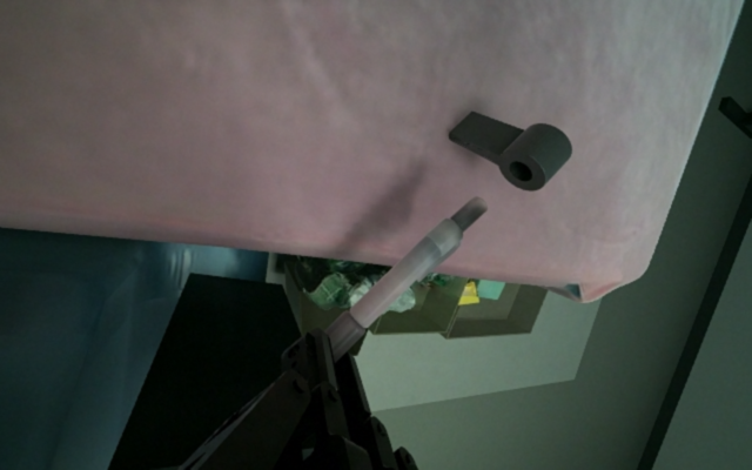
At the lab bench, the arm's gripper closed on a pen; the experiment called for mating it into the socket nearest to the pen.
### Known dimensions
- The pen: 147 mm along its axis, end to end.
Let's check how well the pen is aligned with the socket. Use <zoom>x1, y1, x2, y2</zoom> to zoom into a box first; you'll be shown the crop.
<zoom>430, 120, 580, 270</zoom>
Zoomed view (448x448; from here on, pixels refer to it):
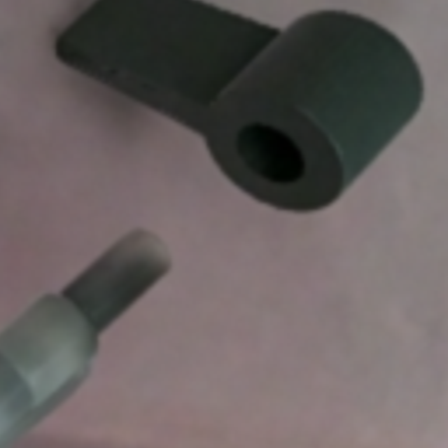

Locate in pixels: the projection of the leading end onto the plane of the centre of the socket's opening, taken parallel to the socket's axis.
(262, 132)

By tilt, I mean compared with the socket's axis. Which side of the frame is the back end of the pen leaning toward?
Left

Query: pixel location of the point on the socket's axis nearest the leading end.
(161, 265)

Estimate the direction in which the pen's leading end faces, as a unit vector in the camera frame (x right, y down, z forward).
[0.73, -0.67, 0.11]

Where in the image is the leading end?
(152, 245)

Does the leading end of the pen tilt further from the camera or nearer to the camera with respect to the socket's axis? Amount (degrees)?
nearer, 3.1 degrees

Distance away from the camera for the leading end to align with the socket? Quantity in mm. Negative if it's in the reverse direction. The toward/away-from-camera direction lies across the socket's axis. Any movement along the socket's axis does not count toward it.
4

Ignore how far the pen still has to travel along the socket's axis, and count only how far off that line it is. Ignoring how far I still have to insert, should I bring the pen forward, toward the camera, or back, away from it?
I should bring it back.

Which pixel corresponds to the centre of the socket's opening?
(269, 154)

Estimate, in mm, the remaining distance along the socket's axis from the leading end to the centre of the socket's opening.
33 mm
